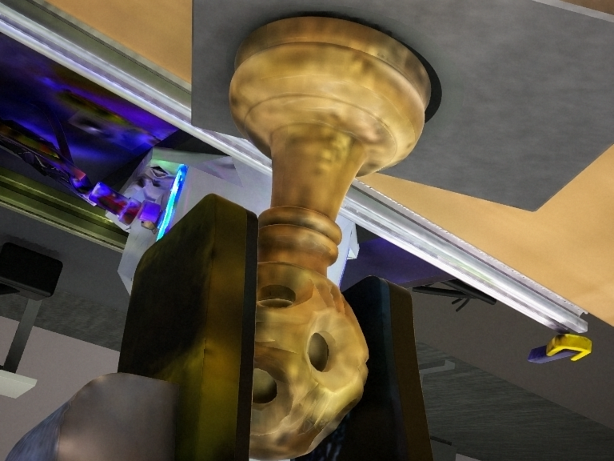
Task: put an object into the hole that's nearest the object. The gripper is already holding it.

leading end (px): [332, 81]
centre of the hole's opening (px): [342, 87]
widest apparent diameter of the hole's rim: 198 px
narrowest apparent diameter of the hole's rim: 113 px
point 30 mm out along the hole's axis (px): [306, 255]
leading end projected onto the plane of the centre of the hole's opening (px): [333, 76]
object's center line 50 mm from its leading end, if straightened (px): [263, 390]
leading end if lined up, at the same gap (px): [341, 91]
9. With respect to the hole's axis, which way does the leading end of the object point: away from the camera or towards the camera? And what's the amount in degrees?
away, 0.7°
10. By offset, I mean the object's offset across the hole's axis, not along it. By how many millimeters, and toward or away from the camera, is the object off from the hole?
2.5 mm toward the camera.
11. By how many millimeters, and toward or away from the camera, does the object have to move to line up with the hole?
2.5 mm away from the camera.
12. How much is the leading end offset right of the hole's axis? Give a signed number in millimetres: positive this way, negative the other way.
-1.8
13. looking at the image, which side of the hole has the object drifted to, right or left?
left
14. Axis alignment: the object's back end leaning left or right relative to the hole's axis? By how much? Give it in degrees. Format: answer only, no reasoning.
right, 0.5°
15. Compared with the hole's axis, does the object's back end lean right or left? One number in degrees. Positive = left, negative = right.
-0.5
